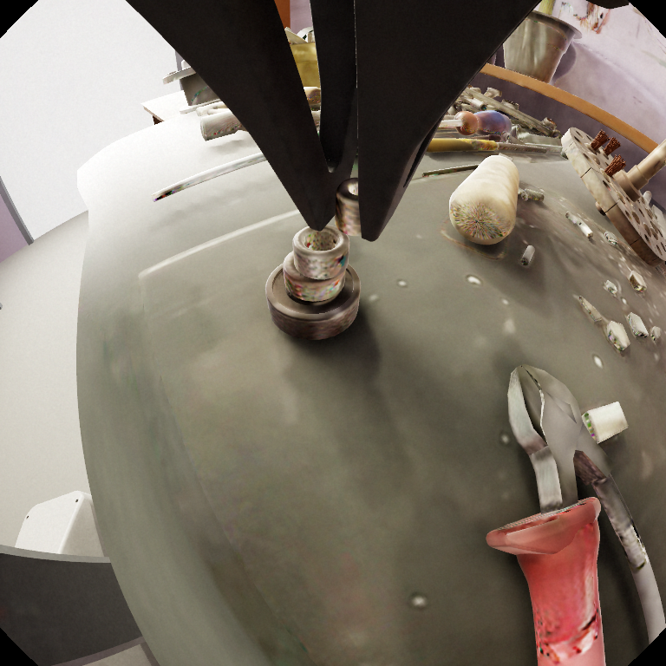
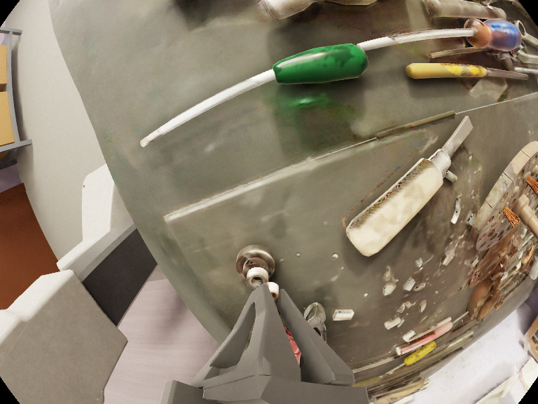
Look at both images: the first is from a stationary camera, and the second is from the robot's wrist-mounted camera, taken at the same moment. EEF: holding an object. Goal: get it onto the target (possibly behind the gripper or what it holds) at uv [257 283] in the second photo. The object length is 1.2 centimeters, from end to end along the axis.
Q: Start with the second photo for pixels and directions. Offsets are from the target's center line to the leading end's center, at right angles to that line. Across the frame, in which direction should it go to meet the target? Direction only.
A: left
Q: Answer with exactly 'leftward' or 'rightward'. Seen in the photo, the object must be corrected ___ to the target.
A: leftward
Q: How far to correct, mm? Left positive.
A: 9.5 mm
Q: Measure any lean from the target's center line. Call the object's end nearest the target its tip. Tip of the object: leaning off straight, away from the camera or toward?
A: Toward
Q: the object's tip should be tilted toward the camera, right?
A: no
